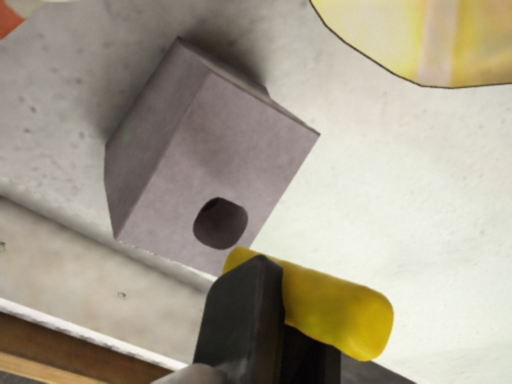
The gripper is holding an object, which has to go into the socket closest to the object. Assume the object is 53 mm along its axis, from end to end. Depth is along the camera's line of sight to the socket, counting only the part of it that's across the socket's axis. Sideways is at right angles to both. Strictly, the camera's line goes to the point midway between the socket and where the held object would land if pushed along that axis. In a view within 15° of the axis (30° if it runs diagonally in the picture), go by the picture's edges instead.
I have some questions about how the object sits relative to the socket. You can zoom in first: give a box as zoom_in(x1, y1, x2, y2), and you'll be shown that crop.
zoom_in(100, 94, 390, 384)
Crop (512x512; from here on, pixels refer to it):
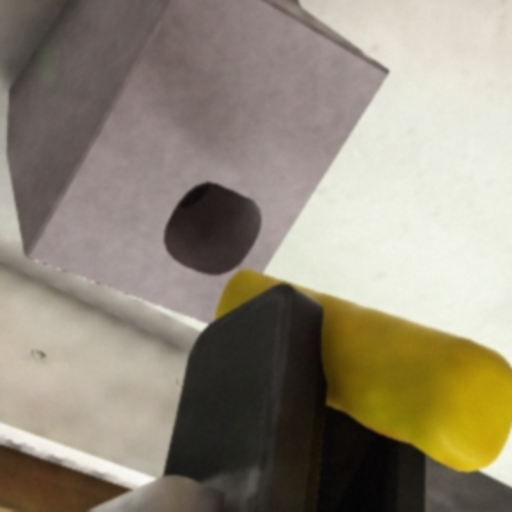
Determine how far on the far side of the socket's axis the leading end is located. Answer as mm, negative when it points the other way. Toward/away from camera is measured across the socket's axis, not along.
+1.6
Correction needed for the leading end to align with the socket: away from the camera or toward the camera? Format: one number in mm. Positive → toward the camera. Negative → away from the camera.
+1.6
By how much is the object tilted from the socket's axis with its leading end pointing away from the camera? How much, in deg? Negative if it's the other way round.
+12.2
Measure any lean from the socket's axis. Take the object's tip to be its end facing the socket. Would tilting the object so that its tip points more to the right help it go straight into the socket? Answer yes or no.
yes
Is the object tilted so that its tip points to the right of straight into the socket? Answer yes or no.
no
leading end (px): (245, 311)
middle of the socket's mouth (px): (214, 229)
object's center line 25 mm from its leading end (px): (335, 349)
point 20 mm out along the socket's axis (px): (248, 288)
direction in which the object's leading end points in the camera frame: [-0.49, -0.06, 0.87]
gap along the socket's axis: 22.4 mm
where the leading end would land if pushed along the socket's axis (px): (207, 242)
